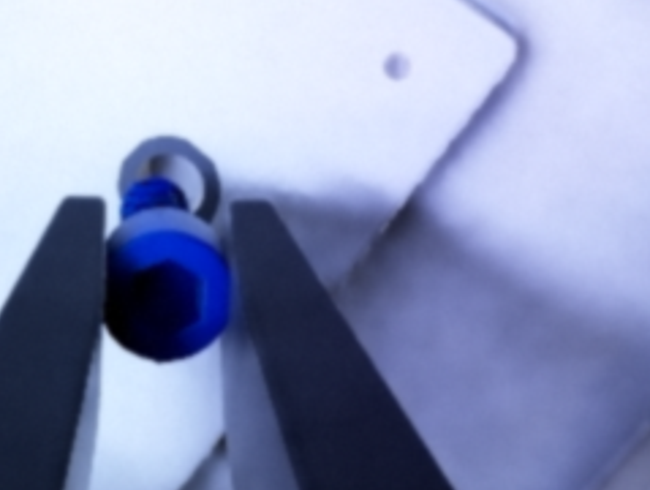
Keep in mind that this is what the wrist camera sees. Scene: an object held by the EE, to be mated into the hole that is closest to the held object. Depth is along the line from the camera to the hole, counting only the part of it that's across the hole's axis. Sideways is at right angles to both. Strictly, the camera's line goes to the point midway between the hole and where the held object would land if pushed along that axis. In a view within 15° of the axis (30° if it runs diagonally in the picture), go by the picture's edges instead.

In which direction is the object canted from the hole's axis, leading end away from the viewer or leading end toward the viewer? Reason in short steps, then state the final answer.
Leading end at (154, 209)
20 mm back along its center line: (162, 267)
If it were straight, that would be at (116, 271)
The difference has a component of 25.8 px toward the viewer
At about 9.44 px/mm, that's 25.8 / 9.44 = 2.7 mm
Its tail end leans asin(2.7 / 20) = 8° that way, so its leading end points away from the viewer
=> Away

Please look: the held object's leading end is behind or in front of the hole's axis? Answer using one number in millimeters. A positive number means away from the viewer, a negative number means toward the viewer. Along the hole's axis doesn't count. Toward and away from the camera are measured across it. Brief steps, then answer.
Leading end at (154, 209), hole at (168, 187)
Gap along the axis ≈ 8.0 mm
Pushed straight in, it lands at (166, 190)
Its miss has a component of 3.0 px away from the viewer
Scale that way ≈ 7.61 px/mm
Offset = 3.0 / 7.61 = 0.4 mm
=> 0.4

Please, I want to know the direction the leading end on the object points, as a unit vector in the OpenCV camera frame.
[-0.05, -0.12, 0.99]

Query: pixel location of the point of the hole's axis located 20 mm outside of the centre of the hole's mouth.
(136, 241)
